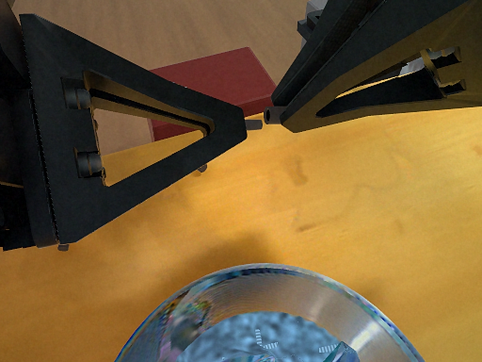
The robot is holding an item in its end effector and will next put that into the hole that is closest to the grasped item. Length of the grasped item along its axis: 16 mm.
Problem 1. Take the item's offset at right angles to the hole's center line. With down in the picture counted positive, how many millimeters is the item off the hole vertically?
4.1 mm
